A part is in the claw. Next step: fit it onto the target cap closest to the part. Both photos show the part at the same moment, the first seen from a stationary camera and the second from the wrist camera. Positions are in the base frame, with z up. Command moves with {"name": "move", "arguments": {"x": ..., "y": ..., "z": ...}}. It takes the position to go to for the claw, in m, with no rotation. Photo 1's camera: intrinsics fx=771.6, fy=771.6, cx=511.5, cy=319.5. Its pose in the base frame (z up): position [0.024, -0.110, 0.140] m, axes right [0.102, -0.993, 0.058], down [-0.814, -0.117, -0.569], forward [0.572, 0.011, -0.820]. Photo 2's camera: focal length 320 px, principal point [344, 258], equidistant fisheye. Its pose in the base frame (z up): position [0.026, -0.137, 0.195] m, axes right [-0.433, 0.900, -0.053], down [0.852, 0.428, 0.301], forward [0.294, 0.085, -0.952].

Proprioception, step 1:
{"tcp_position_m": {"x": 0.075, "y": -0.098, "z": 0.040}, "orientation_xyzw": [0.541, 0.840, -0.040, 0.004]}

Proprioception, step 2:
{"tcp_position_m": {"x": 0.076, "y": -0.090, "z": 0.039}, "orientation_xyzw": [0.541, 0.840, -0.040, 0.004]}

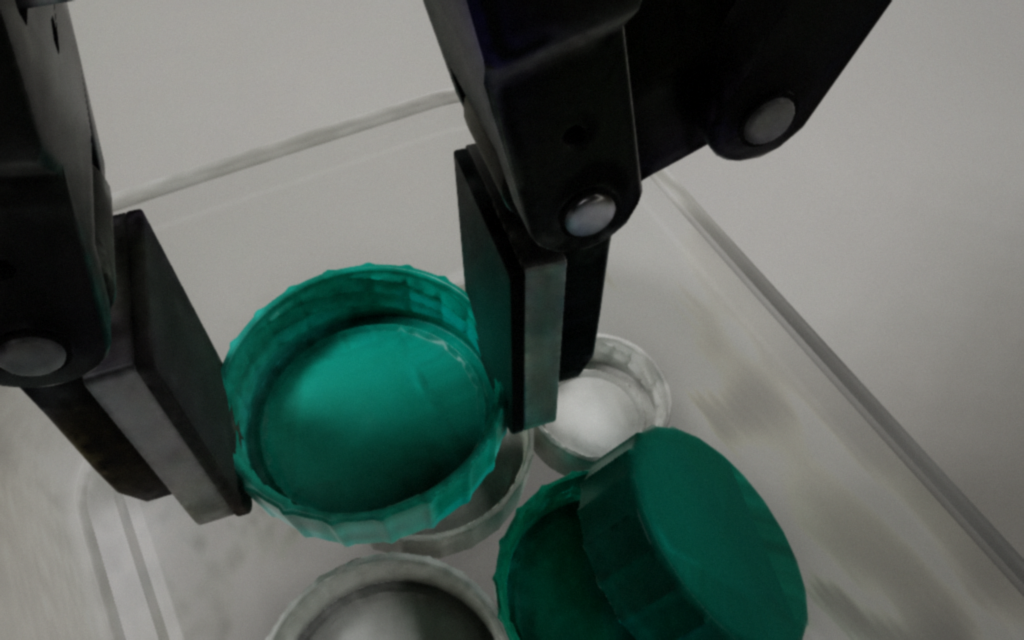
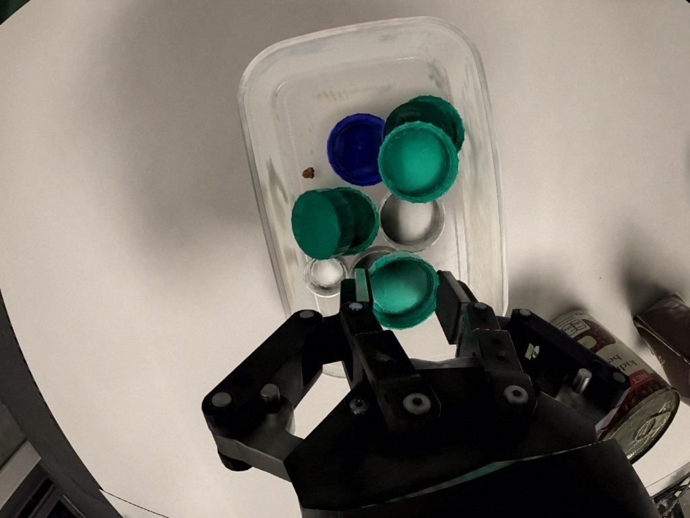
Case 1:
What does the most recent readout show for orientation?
[0.541, 0.840, -0.040, 0.004]
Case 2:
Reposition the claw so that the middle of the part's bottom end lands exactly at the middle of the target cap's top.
{"name": "move", "arguments": {"x": 0.085, "y": -0.095, "z": 0.018}}
